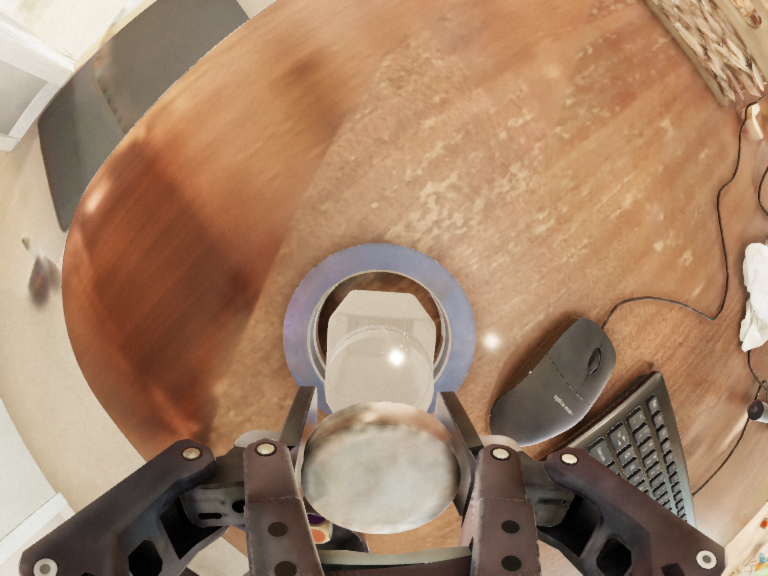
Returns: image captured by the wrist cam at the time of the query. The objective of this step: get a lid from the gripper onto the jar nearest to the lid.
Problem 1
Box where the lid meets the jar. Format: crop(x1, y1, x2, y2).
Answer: crop(180, 230, 520, 570)
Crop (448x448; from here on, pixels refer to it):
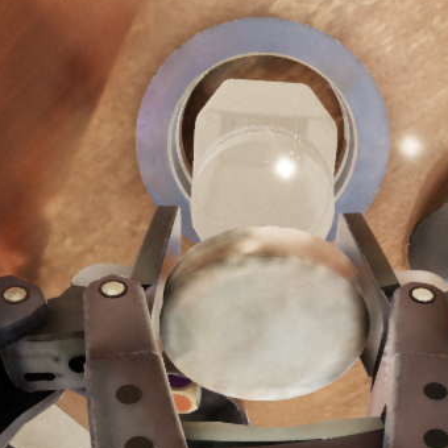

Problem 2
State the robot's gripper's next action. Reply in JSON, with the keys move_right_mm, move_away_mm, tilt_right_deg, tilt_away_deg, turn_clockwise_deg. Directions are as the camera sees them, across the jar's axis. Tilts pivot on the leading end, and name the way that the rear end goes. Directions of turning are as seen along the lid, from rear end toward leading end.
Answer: {"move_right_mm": -0.6, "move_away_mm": -16.6, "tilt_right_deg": -1, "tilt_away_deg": -6, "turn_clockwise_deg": 0}
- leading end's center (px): [263, 308]
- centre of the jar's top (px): [262, 210]
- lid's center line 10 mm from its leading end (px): [263, 338]
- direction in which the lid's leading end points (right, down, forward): [-0.02, -0.20, 0.98]
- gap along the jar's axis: 18.9 mm
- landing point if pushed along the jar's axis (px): [263, 268]
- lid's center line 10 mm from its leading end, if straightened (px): [263, 334]
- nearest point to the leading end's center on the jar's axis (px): [261, 244]
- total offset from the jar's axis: 16.6 mm
